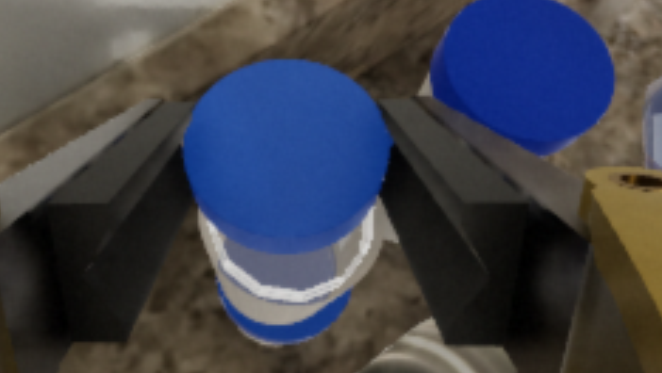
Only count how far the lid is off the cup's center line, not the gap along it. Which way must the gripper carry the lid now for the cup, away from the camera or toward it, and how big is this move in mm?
Toward the camera, 10.8 mm.
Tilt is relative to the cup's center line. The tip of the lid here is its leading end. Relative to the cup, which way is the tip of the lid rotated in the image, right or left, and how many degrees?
Right, 5 degrees
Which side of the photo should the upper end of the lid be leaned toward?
The right.
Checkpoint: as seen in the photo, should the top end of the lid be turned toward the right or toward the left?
right
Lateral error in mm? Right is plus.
-4.4 mm
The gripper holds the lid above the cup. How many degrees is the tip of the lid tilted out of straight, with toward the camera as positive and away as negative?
+4°
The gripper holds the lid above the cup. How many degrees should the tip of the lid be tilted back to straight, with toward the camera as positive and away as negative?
-4°
